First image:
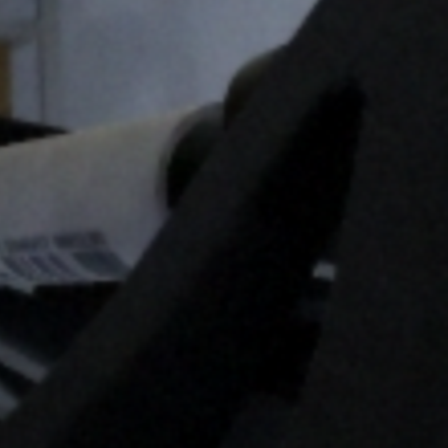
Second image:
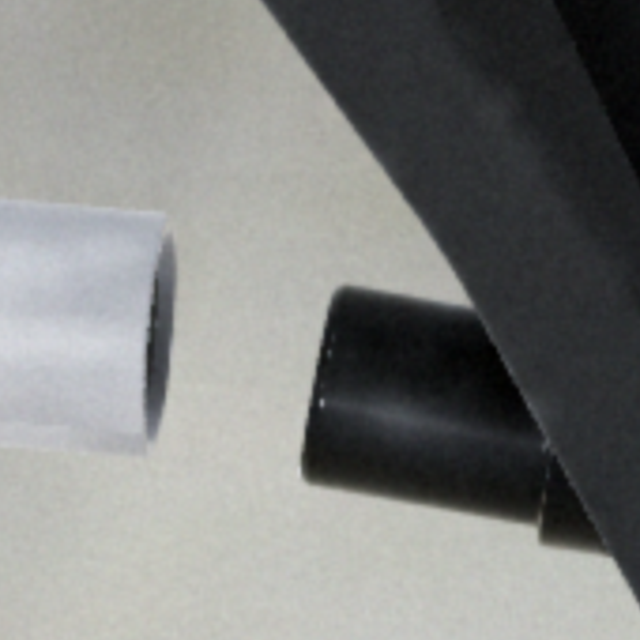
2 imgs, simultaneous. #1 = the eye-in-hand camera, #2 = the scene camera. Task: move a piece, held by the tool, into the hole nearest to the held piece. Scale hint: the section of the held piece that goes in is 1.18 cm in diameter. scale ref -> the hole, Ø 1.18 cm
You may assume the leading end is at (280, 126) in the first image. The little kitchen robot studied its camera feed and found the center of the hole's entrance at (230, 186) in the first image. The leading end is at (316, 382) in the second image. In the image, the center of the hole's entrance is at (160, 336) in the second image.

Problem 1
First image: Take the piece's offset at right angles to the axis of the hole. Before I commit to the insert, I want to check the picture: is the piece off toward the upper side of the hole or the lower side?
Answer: It's off toward the upper side in the picture.

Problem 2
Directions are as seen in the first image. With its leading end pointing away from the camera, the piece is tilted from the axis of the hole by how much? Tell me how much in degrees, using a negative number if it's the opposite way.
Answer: -3.1

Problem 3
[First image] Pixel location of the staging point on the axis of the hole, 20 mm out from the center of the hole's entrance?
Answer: (366, 169)

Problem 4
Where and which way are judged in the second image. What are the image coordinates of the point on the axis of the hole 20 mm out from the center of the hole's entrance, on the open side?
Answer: (509, 368)

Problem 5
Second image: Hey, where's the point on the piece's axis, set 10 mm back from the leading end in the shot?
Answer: (488, 414)

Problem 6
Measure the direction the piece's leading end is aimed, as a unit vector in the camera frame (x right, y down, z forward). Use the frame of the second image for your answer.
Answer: [-0.98, -0.18, 0.09]

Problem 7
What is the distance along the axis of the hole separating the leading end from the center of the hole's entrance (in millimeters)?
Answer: 8.7 mm

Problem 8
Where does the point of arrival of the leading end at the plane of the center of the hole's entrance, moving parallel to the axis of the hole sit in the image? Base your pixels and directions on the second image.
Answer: (164, 368)

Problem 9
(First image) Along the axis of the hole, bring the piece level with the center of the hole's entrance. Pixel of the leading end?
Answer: (225, 135)

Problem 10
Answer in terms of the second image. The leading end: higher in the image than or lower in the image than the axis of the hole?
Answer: lower

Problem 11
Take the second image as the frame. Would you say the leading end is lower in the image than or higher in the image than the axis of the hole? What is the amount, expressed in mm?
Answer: lower, 1.8 mm
